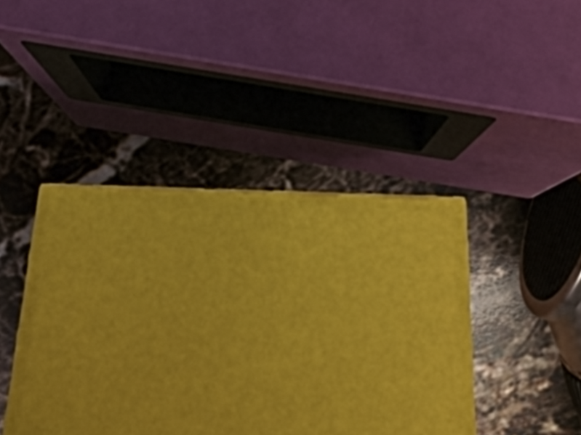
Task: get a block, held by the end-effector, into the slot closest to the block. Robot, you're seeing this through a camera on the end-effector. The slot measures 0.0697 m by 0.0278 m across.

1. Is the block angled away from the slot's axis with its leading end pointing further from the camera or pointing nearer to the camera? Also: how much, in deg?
further, 1°

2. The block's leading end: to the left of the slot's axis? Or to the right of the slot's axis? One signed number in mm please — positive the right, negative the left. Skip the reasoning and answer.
3

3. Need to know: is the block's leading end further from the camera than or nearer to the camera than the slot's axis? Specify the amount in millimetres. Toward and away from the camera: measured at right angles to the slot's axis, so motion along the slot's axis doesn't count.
nearer, 9 mm

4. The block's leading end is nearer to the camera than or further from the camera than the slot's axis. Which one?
nearer

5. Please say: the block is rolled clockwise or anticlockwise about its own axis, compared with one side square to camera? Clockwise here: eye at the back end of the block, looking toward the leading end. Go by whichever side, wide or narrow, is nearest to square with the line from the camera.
anticlockwise

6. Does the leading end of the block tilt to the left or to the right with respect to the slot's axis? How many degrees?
left, 7°

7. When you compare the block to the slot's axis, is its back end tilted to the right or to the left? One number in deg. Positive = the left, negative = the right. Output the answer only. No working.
-7

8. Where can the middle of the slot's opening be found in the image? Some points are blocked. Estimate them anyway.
(260, 107)

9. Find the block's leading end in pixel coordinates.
(257, 202)

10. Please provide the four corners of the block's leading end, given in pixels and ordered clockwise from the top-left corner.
(37, 180), (468, 194), (434, 221), (80, 209)

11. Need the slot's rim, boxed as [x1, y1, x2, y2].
[67, 53, 450, 152]

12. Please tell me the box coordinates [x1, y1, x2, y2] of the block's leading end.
[37, 180, 468, 221]

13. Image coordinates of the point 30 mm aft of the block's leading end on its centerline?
(248, 384)

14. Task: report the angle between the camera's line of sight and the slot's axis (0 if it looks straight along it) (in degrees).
73°

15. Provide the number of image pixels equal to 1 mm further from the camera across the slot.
1.4

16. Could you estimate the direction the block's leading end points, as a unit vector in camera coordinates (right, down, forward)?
[0.02, -0.95, 0.32]

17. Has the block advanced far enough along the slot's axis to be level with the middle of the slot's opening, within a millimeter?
no

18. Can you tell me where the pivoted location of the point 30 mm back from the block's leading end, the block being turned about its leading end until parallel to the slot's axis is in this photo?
(225, 382)

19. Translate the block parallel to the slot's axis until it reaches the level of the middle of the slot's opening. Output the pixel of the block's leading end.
(276, 95)
